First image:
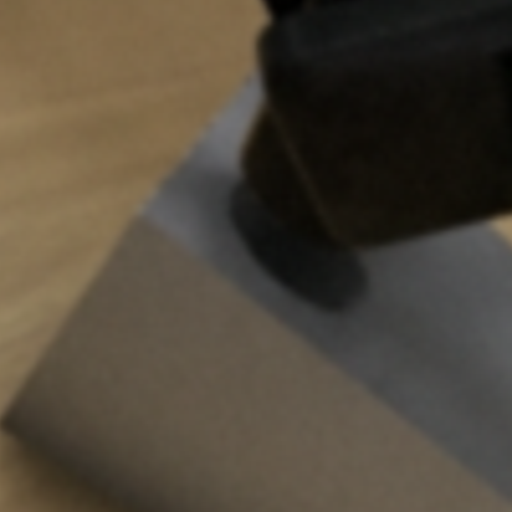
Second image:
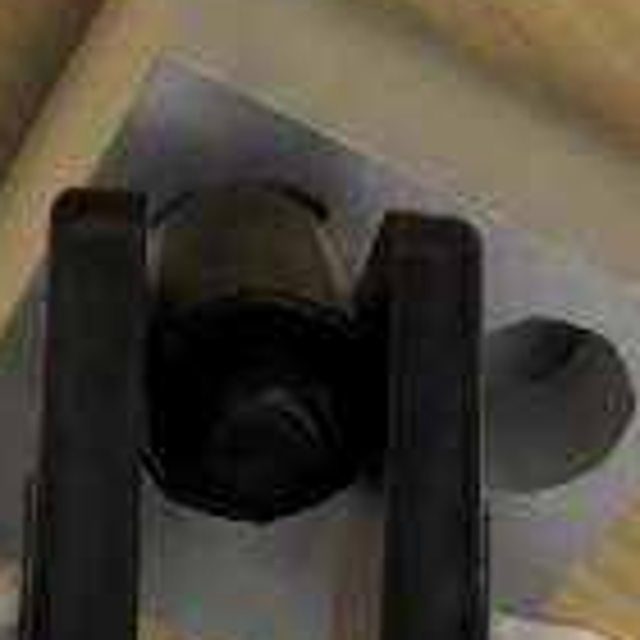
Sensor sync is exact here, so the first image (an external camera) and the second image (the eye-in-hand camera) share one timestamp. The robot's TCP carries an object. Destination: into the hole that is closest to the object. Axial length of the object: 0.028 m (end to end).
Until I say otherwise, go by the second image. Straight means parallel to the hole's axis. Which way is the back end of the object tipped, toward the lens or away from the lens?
Toward the lens
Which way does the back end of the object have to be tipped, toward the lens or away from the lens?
Away from the lens
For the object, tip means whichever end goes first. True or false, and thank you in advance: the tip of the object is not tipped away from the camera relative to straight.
False
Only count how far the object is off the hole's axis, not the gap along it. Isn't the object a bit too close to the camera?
Yes
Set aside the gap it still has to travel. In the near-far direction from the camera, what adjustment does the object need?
Move it farther from the camera.
